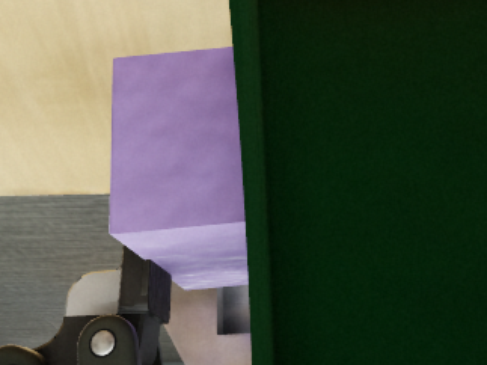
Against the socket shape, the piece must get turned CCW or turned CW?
CW
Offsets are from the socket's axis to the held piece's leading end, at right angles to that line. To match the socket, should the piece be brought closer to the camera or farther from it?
Closer
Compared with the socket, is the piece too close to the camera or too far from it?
Too far
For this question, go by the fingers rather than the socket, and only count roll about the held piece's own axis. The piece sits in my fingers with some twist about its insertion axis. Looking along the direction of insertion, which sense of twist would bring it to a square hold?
Clockwise
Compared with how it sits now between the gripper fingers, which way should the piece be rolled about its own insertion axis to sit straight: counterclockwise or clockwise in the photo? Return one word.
clockwise
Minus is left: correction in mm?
9.4 mm
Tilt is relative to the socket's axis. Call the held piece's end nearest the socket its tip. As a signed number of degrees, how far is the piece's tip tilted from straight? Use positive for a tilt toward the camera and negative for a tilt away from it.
-13°
